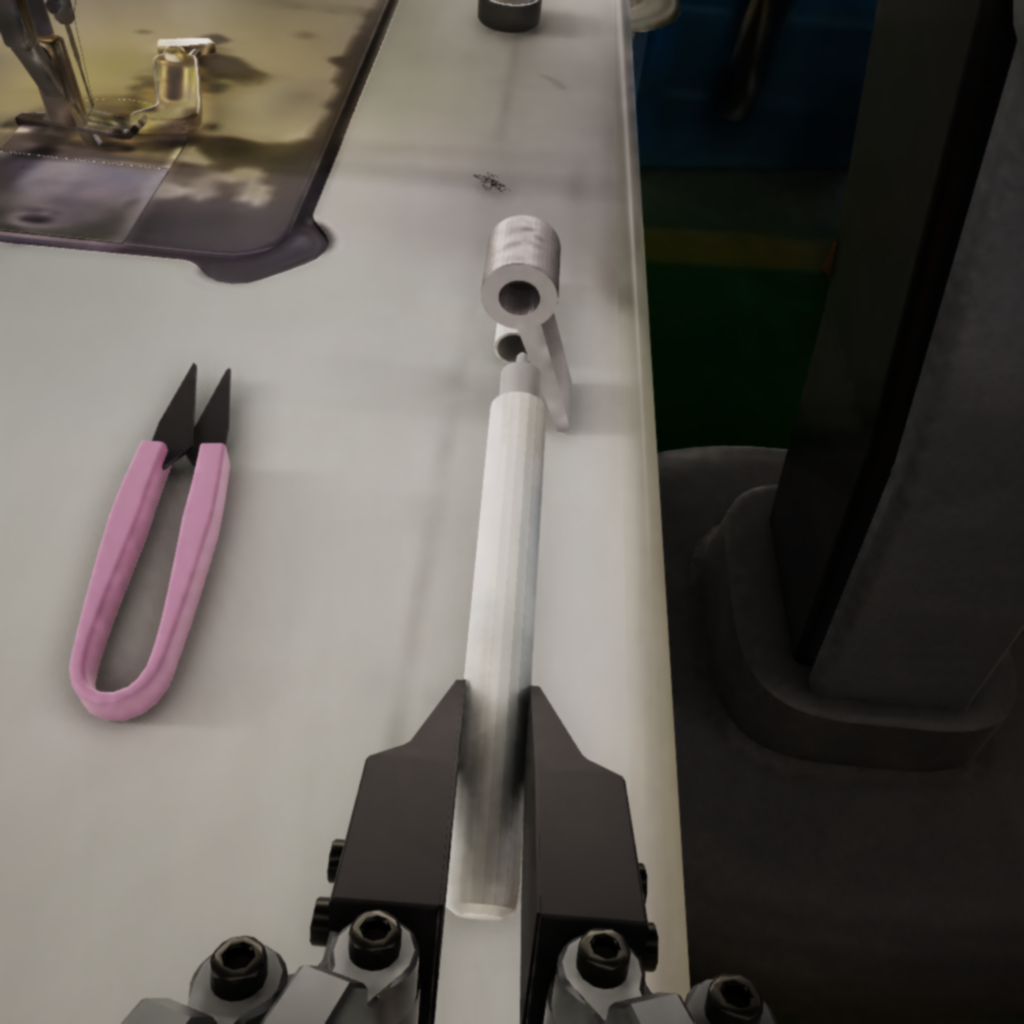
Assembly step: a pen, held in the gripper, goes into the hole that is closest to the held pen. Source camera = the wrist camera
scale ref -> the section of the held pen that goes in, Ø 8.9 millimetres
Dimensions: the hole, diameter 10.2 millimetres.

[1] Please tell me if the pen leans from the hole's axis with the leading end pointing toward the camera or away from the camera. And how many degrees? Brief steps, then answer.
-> If it were straight, the pen would be seen about 39° from end-on
It's seen about 48° from end-on
Its tail end leans 48 - 39 = 9° away from the camera, so its leading end points toward the camera
Answer: Toward, 9°

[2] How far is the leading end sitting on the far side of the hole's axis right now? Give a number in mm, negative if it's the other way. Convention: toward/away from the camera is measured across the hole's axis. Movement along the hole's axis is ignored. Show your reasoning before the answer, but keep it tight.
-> Leading end at (522, 353), hole at (519, 298)
Gap along the axis ≈ 23.6 mm
Pushed straight in, it lands at (527, 291)
Its miss has a component of 7.2 px toward the camera
Scale that way ≈ 3.42 px/mm
Offset = 7.2 / 3.42 = 2.1 mm
Answer: -2.1
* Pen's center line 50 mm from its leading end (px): (508, 546)
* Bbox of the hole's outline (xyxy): [498, 280, 539, 315]
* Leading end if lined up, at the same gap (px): (513, 360)
